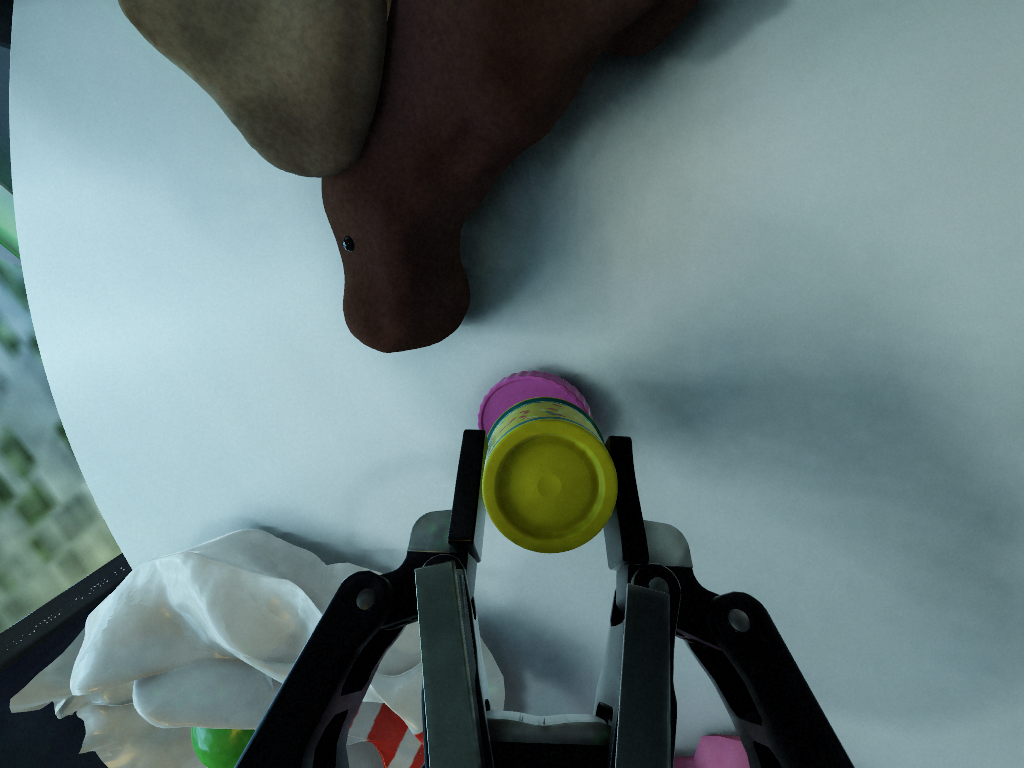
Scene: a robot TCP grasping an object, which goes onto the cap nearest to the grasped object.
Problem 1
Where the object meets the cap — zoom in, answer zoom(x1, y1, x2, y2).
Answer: zoom(390, 220, 730, 560)
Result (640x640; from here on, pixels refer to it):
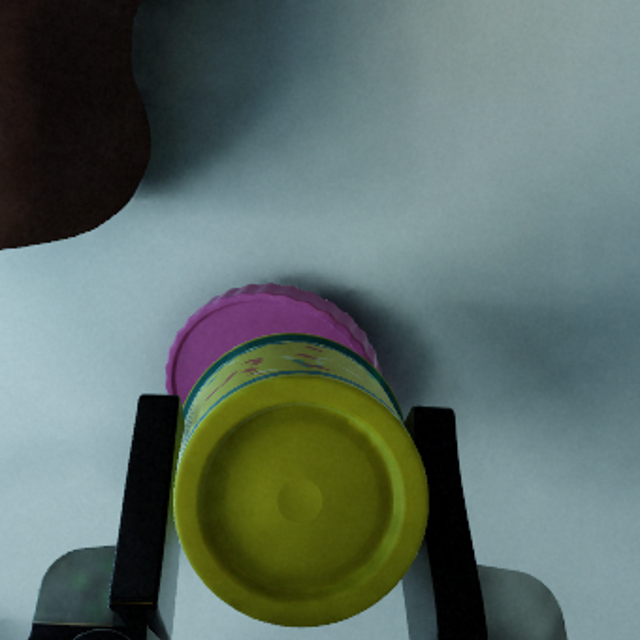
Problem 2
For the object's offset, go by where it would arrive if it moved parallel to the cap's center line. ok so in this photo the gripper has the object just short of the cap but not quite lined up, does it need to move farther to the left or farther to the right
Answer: farther to the left
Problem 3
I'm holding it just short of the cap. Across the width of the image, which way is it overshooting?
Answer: To the right.
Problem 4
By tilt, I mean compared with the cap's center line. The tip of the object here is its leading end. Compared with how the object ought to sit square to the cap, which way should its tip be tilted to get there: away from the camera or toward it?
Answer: Toward it
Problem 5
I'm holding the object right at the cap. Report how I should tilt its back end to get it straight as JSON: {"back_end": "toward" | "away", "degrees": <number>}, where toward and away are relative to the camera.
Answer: {"back_end": "away", "degrees": 27}
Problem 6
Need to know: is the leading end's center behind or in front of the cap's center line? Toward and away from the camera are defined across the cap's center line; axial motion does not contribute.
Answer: in front
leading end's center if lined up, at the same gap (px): [243, 443]
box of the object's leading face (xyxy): [177, 332, 403, 555]
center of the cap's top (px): [269, 392]
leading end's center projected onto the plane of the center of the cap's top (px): [310, 391]
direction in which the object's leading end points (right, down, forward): [0.05, 0.00, 1.00]
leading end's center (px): [289, 443]
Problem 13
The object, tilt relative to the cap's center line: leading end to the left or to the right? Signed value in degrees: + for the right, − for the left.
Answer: -4
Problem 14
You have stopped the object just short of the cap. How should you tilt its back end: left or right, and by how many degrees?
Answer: Left, 4°
